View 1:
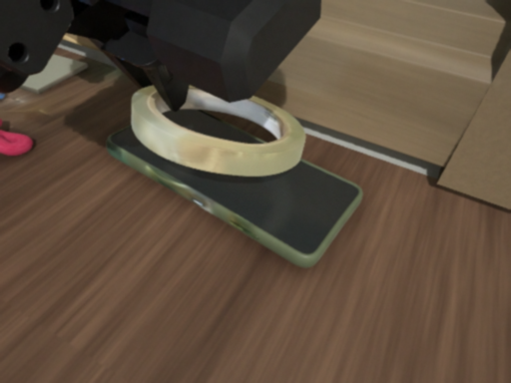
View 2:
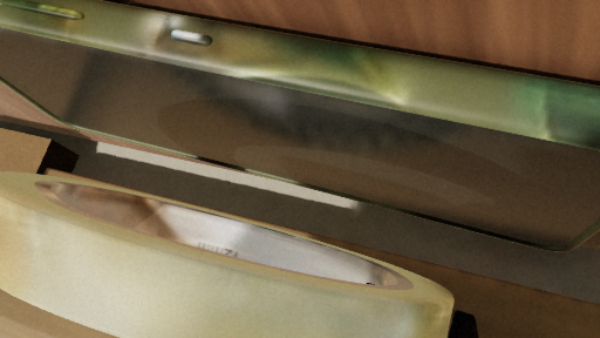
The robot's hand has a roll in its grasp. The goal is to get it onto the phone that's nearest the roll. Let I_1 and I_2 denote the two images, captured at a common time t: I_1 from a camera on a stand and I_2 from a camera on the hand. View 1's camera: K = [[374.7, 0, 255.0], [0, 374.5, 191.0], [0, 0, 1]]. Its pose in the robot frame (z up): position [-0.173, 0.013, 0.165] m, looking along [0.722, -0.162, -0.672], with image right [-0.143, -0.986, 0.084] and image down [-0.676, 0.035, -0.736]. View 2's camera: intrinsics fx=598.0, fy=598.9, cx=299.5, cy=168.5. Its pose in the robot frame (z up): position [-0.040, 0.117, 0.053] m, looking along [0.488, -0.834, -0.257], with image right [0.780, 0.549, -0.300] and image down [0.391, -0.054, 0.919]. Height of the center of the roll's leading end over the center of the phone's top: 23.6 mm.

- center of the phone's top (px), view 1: (231, 162)
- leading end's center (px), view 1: (220, 135)
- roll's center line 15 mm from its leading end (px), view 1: (224, 111)
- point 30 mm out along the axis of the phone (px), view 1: (233, 123)
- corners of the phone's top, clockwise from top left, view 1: (100, 138), (179, 98), (369, 186), (312, 263)
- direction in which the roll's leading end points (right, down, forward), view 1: [-0.21, 0.83, 0.51]
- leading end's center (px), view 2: (227, 226)
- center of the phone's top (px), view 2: (254, 139)
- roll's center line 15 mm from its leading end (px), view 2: (210, 292)
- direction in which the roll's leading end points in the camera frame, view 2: [0.25, -0.97, 0.04]
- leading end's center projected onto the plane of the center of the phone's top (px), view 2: (260, 130)
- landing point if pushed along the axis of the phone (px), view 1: (219, 165)
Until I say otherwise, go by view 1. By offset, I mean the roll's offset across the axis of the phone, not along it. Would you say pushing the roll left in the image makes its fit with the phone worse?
Yes
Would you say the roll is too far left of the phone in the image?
Yes
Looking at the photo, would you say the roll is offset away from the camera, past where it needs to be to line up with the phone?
No
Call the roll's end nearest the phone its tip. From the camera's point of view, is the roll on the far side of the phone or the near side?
The near side
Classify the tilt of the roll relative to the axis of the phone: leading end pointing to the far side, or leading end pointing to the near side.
near side
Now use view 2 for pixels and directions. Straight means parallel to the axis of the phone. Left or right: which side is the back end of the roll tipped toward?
Right
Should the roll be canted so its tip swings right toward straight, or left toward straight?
Right
